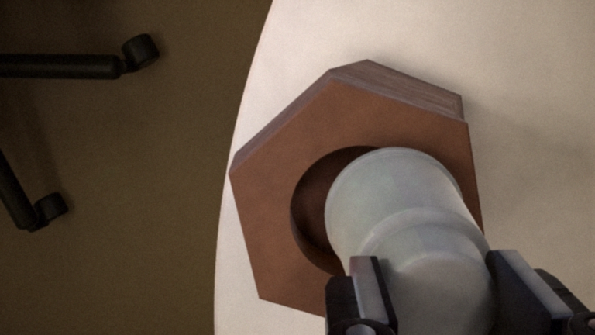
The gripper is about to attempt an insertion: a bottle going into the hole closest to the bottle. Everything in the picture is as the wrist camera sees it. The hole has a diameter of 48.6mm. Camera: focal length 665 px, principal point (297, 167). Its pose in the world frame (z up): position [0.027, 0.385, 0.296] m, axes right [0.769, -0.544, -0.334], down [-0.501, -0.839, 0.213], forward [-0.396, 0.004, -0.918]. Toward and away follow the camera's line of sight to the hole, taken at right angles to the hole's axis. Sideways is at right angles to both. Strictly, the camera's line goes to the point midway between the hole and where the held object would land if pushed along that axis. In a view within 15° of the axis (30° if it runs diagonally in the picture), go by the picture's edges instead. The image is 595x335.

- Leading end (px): (392, 213)
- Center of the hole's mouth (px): (360, 214)
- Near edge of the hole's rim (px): (335, 150)
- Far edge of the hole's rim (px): (383, 275)
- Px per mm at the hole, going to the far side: 2.8
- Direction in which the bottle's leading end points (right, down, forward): [-0.02, -0.26, 0.97]
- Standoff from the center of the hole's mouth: 3.9 mm
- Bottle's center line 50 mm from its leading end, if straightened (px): (420, 274)
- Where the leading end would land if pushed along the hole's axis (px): (391, 209)
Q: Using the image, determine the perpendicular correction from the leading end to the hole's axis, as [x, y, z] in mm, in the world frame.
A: [-9.1, 4.3, 3.6]
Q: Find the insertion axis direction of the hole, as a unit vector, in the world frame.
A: [-0.26, 0.22, -0.94]
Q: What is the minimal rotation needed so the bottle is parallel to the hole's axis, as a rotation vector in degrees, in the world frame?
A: [0, 0, 0]
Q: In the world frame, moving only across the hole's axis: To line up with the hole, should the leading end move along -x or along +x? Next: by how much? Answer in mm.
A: -x, 9.1 mm
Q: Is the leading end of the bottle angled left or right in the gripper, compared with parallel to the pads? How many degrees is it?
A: Right, 0.1°
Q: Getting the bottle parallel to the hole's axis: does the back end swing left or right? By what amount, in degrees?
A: Left, 0.4°
